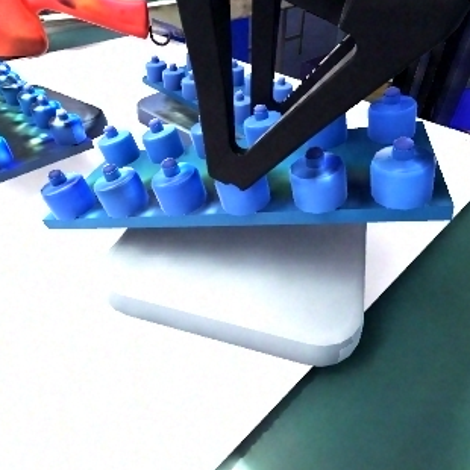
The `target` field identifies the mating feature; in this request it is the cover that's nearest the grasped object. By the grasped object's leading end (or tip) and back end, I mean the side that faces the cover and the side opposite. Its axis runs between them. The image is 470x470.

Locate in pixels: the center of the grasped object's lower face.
(232, 182)

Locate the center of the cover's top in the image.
(250, 220)

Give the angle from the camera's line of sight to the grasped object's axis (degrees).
60°

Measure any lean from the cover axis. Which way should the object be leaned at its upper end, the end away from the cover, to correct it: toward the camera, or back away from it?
Toward the camera

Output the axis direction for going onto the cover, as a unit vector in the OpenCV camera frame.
[-0.01, 0.76, 0.65]

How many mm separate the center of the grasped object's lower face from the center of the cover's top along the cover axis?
24.5 mm

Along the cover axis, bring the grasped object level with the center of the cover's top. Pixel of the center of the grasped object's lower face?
(233, 221)

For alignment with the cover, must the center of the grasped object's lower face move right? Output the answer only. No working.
yes

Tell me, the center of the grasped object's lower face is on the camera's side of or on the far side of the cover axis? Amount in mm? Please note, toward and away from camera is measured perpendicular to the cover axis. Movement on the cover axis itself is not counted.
camera's side, 0.3 mm

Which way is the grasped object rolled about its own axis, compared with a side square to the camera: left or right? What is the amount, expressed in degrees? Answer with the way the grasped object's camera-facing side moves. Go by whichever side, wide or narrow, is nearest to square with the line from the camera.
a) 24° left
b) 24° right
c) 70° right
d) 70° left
a

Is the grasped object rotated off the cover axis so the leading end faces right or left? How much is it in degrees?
right, 13°

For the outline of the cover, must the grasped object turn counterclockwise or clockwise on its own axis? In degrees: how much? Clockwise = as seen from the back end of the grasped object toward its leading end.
clockwise, 3°
